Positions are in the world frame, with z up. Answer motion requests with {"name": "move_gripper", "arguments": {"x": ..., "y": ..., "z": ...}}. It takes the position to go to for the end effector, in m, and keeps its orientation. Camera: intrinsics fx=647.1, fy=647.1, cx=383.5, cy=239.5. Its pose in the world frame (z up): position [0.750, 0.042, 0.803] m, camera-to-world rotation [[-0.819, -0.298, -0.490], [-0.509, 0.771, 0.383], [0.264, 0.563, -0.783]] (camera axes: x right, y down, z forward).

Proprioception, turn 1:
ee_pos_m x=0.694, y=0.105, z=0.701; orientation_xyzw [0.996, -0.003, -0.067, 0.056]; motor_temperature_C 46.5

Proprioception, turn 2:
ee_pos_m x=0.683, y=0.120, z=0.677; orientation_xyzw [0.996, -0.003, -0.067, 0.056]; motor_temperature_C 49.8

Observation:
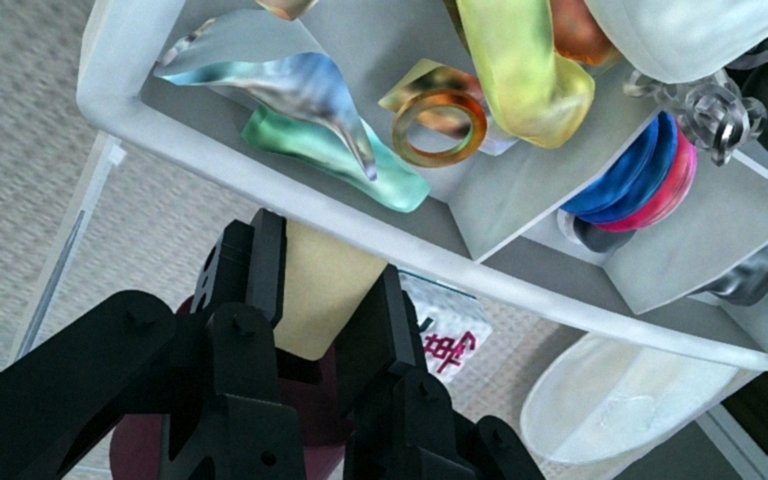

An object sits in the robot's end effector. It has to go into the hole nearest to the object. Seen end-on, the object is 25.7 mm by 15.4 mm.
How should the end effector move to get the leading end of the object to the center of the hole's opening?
{"name": "move_gripper", "arguments": {"x": 0.674, "y": 0.134, "z": 0.671}}
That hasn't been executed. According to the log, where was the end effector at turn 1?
x=0.694, y=0.105, z=0.701
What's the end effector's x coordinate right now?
0.683
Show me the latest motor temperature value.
49.8 C
